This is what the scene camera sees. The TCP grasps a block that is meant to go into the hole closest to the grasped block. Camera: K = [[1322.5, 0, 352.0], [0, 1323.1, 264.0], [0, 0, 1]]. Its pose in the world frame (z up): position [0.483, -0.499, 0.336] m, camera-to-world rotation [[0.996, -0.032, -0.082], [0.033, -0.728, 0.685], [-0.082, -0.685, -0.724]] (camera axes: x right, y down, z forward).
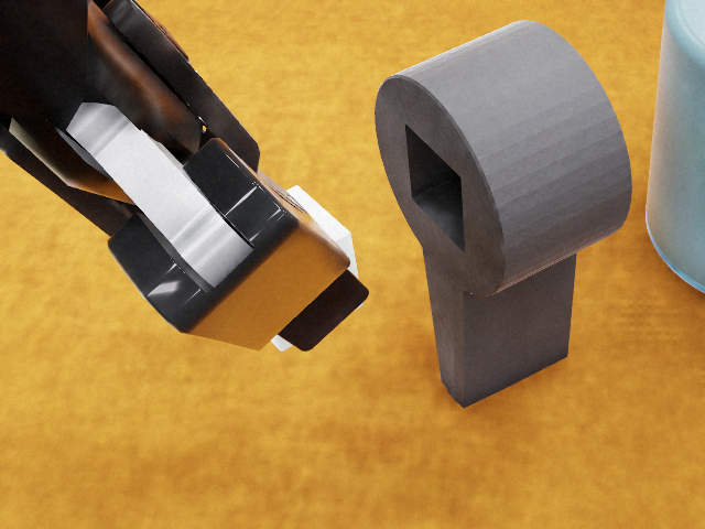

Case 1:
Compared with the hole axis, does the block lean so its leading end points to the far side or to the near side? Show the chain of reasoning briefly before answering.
If it were straight, the block would be seen about 74° from end-on
It's seen about 71° from end-on
Its rear end leans 74 - 71 = 3° to the near side, so its leading end points to the far side
Answer: far side

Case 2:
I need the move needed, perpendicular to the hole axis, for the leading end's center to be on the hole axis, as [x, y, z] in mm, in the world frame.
[3.1, -5.0, 9.0]

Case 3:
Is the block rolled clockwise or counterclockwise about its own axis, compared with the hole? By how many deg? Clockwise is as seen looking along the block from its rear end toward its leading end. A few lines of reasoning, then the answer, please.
Across its leading end, its midline runs from [323, 207] to [337, 280]
Matched to the hole, that would run from [325, 208] to [336, 279]
So it's rolled about 3° counterclockwise
Answer: counterclockwise, 3°

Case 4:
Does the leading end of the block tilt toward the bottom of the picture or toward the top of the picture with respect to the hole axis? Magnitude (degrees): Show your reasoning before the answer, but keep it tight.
Leading end at [330, 244]
10 mm back along its center line: [296, 263]
If it were straight, that would be at [295, 261]
The difference has a component of 2.2 px toward the bottom of the picture
At about 4.1 px/mm, that's 2.2 / 4.1 = 0.5 mm
Its rear end leans asin(0.5 / 10) = 3° that way, so its leading end points toward the top of the picture
Answer: up, 3°

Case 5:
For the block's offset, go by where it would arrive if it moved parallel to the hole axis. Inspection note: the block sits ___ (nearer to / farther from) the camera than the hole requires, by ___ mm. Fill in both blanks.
Farther from, 10.6 mm

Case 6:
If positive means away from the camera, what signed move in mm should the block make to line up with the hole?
-10.6 mm

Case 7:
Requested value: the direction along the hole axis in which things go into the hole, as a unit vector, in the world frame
[0.85, 0.53, 0.00]

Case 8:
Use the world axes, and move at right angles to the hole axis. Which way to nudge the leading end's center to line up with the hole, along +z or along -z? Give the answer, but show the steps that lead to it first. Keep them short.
Move toward the bottom of the picture ≈ -1.7 mm, along [0.39, -0.63, -0.67]
Move to the far side ≈ -10.6 mm, along [-0.35, 0.57, -0.74]
z: -1.7 × -0.67 + -10.6 × -0.74 = 9.0 mm
Answer: +z

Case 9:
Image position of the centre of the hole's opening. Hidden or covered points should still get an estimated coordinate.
[435, 188]

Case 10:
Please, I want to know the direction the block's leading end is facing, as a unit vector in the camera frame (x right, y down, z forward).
[0.82, -0.46, 0.34]

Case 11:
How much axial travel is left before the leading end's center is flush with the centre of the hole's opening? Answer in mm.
27.0 mm

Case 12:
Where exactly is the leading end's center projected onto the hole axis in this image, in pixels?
[339, 233]

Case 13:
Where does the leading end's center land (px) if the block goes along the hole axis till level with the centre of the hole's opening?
[423, 201]
